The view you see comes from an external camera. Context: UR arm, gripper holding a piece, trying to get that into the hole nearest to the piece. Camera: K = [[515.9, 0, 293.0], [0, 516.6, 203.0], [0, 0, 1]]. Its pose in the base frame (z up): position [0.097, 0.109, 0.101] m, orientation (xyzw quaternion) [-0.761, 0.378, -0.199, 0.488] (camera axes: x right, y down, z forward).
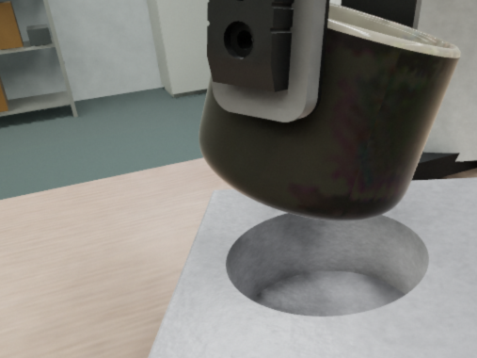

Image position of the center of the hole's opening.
(325, 252)
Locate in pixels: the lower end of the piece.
(297, 178)
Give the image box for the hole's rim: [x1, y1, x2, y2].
[226, 208, 428, 316]
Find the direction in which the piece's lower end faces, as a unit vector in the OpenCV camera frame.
[-0.26, 0.87, 0.42]
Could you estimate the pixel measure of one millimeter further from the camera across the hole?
1.8
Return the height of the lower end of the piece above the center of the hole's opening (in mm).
26 mm
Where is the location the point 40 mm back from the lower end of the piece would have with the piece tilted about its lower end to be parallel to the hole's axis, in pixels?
(287, 26)
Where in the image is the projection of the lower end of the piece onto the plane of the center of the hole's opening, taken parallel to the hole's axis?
(303, 257)
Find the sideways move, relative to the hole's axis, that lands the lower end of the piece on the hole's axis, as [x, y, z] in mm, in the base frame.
[6.0, -4.1, 0.0]
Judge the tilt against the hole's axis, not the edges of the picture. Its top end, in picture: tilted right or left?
right
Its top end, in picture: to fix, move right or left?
left
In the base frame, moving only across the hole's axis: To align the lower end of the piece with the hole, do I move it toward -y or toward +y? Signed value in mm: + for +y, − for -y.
-4
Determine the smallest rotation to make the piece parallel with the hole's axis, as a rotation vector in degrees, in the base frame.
[-14, -12, 0]
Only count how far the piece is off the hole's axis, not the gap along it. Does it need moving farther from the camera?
Yes.
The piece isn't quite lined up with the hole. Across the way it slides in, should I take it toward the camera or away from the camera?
away
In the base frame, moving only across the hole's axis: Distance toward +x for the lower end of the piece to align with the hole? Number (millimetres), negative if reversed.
+6
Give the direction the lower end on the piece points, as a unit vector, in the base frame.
[-0.21, 0.24, -0.95]
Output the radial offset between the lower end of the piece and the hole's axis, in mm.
7 mm
